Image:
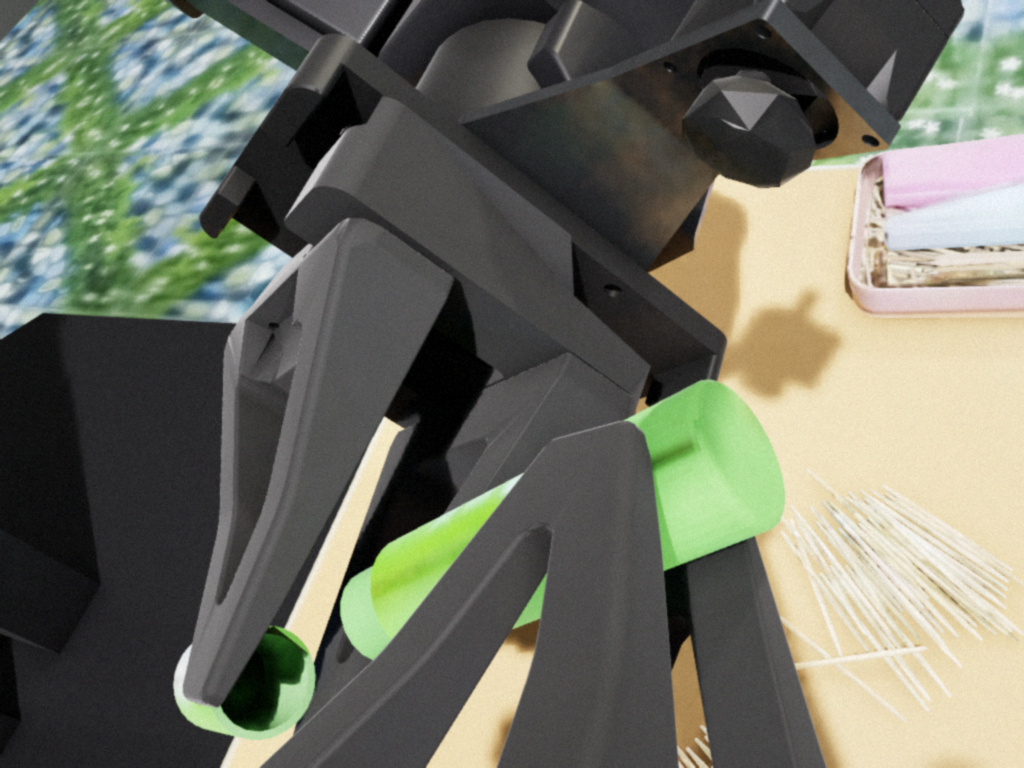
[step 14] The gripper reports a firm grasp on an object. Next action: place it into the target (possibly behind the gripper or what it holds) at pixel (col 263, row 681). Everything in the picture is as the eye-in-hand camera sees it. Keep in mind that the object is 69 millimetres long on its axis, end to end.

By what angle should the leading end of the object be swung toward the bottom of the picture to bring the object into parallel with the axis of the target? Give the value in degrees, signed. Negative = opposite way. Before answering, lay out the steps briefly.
Leading end at [378, 615]
50 mm back along its center line: [620, 505]
If it were straight, that would be at [568, 599]
The difference has a component of 100.8 px toward the top of the picture
At about 8.34 px/mm, that's 100.8 / 8.34 = 12.1 mm
Its rear end leans asin(12.1 / 50) = 14° that way, so its leading end points toward the bottom of the picture
Answer: -14
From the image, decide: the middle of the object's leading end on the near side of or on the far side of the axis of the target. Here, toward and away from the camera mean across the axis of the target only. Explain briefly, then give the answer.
Leading end at [378, 615], target at [263, 681]
Gap along the axis ≈ 25.6 mm
Pushed straight in, it lands at [317, 620]
Its miss has a component of 50.1 px to the far side
Scale that way ≈ 5.4 px/mm
Offset = 50.1 / 5.4 = 9.3 mm
Answer: Far side
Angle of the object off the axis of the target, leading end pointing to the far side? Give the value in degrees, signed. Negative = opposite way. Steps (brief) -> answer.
Leading end at [378, 615]
50 mm back along its center line: [620, 505]
If it were straight, that would be at [568, 599]
The difference has a component of 70.6 px to the far side
At about 6.43 px/mm, that's 70.6 / 6.43 = 11.0 mm
Its rear end leans asin(11.0 / 50) = 13° that way, so its leading end points to the near side
Answer: -13
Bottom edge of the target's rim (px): [260, 731]
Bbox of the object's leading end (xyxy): [340, 571, 413, 661]
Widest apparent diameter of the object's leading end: 93 px
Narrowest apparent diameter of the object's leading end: 70 px
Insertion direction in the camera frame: [-0.56, 0.25, 0.79]
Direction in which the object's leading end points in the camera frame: [-0.71, 0.43, 0.56]
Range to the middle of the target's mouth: 16.7 cm
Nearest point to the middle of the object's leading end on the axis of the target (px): [320, 685]
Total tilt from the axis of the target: 19 deg
